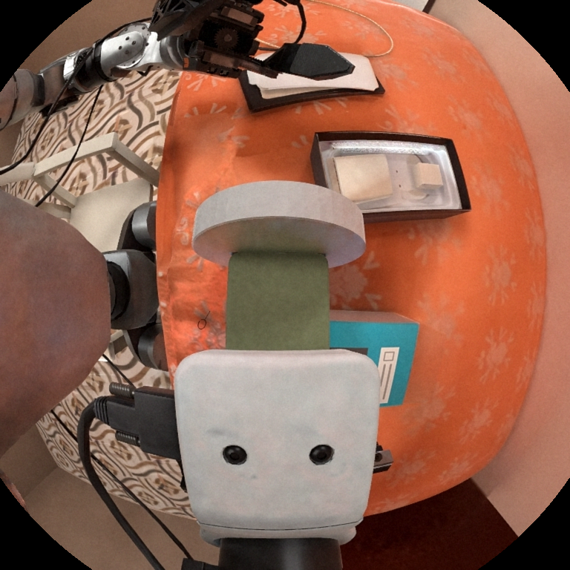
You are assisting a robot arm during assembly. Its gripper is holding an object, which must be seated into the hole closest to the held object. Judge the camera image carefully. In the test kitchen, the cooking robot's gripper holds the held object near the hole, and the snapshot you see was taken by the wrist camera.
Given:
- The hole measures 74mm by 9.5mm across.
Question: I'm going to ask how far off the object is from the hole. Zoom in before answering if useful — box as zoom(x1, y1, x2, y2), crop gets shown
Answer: zoom(190, 200, 370, 380)
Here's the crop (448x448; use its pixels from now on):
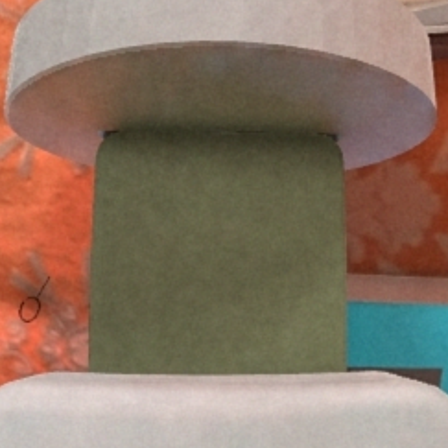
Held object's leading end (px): (219, 133)
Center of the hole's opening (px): (220, 135)
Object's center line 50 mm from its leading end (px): (218, 304)
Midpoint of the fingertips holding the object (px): (217, 446)
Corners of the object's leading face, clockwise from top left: (107, 129), (332, 131), (327, 139), (111, 137)
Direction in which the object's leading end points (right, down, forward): [0.01, -0.98, 0.17]
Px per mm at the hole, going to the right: 3.3
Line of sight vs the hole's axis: 73°
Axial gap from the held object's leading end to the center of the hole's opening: 0.2 mm
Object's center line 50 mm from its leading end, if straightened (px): (217, 304)
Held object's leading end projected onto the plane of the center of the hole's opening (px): (219, 132)
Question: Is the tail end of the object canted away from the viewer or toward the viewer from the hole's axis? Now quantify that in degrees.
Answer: Toward, 1°
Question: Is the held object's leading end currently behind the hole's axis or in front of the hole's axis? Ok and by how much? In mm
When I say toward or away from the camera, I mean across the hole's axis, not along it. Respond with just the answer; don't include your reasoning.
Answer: In front, 2.8 mm
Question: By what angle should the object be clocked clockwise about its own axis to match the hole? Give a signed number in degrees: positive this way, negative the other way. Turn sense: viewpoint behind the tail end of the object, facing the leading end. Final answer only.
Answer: 0
